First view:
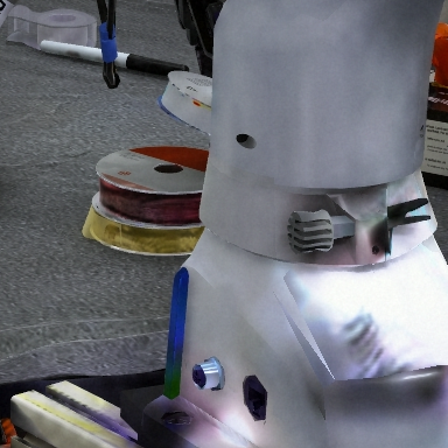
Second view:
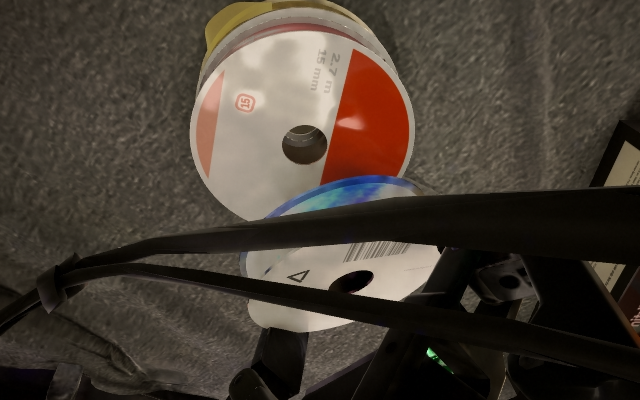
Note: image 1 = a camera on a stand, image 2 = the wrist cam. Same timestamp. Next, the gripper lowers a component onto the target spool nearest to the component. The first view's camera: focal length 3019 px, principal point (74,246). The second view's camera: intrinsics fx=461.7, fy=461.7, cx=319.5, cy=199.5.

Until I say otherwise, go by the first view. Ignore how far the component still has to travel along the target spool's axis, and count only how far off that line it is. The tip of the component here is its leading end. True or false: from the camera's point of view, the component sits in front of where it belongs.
True
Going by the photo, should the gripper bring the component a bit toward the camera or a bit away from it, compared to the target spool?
A bit away from the camera, 3.2 mm.
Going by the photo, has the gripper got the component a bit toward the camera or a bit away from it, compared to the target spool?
A bit toward the camera, 3.2 mm.
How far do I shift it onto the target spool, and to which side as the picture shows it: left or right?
29.7 mm to the left
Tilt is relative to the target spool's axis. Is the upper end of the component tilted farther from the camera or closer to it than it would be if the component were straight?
farther
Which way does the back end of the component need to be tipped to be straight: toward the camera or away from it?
The back end needs to be tipped toward the camera.
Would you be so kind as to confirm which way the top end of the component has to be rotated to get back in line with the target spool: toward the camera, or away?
Toward
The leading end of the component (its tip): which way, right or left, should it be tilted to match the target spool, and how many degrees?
Right, 21°
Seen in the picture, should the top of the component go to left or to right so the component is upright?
left
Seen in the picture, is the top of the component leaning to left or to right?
right
